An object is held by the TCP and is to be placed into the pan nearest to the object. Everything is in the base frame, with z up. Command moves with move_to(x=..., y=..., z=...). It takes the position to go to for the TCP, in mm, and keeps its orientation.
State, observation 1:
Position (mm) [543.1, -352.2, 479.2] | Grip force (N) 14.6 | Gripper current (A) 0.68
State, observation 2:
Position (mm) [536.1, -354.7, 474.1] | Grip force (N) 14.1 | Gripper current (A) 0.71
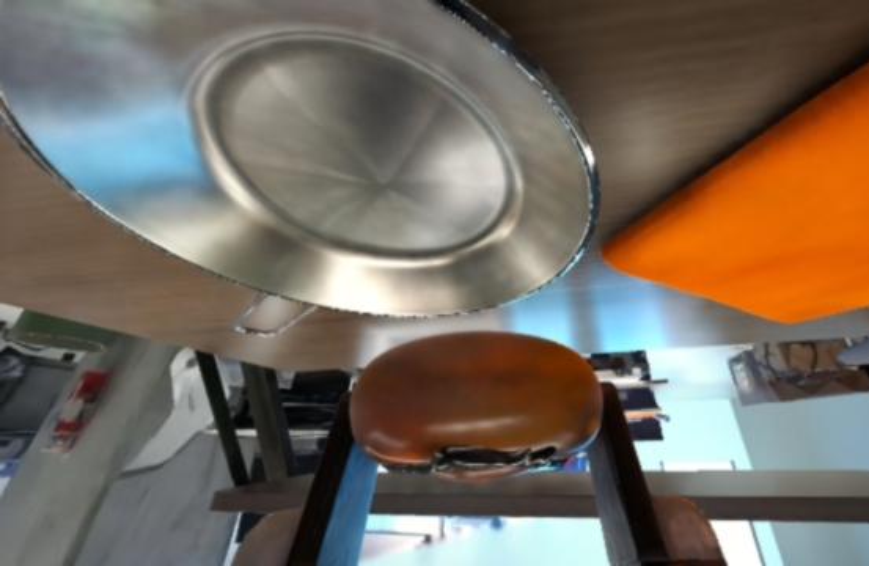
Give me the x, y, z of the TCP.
[536.1, -354.7, 474.1]
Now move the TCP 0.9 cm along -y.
move_to(x=536.1, y=-363.7, z=474.1)
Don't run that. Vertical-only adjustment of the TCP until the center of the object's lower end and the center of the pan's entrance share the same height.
move_to(x=536.1, y=-354.7, z=438.4)
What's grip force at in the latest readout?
14.1 N
